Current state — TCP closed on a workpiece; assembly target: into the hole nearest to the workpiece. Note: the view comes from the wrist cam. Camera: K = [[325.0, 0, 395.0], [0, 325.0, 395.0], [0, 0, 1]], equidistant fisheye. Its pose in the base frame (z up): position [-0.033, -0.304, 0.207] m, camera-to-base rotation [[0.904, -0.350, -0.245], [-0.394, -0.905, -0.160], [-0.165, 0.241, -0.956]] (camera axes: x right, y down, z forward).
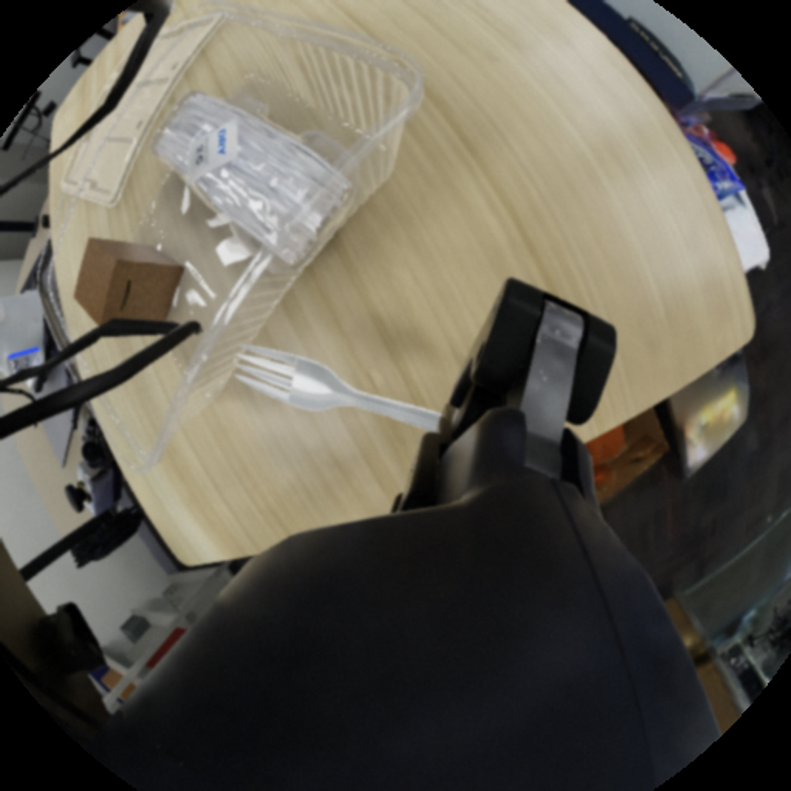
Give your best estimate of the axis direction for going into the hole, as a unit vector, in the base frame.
[-0.58, 0.81, 0.00]
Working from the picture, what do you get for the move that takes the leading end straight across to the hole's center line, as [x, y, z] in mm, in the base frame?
[-13.4, -9.6, -6.2]
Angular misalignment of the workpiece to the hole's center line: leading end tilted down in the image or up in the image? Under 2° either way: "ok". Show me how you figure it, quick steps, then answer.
Leading end at (236, 359)
50 mm back along its center line: (318, 387)
If it were straight, that would be at (307, 409)
The difference has a component of 23.9 px up in the image
At about 1.95 px/mm, that's 23.9 / 1.95 = 12.3 mm
Its back end leans asin(12.3 / 50) = 14° that way, so its leading end points down in the image
Final answer: Down
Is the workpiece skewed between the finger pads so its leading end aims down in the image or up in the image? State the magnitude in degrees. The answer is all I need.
1° down
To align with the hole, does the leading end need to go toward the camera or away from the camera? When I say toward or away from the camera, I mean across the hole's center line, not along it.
Away
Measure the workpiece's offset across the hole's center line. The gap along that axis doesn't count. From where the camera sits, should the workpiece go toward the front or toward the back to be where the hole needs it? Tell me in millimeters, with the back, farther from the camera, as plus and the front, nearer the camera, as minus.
+13.5 mm
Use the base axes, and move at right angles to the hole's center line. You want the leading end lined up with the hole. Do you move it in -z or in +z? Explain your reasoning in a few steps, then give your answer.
Move down in the image ≈ 11.3 mm, along [-0.71, -0.51, 0.49]
Move away from the camera ≈ 13.5 mm, along [-0.40, -0.29, -0.87]
z: 11.3 × 0.49 + 13.5 × -0.87 = -6.2 mm
Final answer: -z
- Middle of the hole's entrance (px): (126, 295)
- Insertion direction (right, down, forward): [-0.85, -0.53, 0.01]
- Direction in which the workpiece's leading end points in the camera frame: [-0.95, -0.31, 0.00]
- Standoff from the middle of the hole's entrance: 123.8 mm
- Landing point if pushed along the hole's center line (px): (125, 275)
